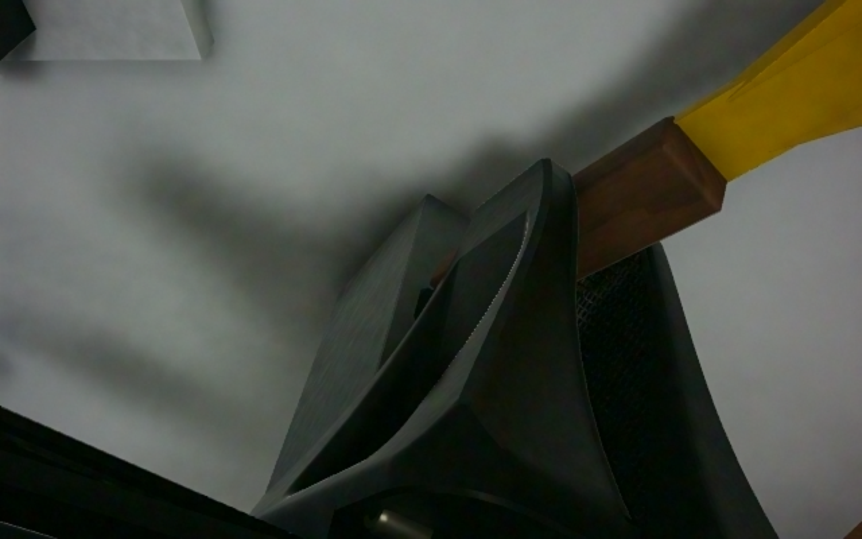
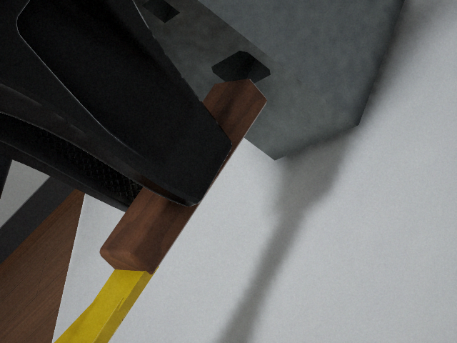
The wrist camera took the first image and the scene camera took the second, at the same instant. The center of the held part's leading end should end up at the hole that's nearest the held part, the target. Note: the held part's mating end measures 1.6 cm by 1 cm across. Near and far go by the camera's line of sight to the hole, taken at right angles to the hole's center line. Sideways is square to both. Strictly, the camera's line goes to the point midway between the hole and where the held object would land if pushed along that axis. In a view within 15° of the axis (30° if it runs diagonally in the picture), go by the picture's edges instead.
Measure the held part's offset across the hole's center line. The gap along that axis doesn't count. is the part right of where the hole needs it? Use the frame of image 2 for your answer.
yes
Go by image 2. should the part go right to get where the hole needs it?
no
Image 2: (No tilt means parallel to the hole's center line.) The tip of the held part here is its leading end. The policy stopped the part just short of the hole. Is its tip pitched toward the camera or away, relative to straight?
Its tip is pitched toward the camera.
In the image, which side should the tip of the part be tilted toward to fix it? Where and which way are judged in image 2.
Left
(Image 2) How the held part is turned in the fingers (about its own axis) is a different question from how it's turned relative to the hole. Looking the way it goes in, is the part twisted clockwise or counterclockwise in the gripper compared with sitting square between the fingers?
It's twisted clockwise in the gripper.
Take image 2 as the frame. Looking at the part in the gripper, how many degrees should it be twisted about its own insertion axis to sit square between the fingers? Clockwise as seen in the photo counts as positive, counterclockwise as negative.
-12°
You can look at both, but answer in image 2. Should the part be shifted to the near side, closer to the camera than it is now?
No
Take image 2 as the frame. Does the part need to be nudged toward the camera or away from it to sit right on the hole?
Away from it
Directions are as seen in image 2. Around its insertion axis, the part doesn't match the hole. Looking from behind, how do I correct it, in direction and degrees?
Counter-clockwise by 10°
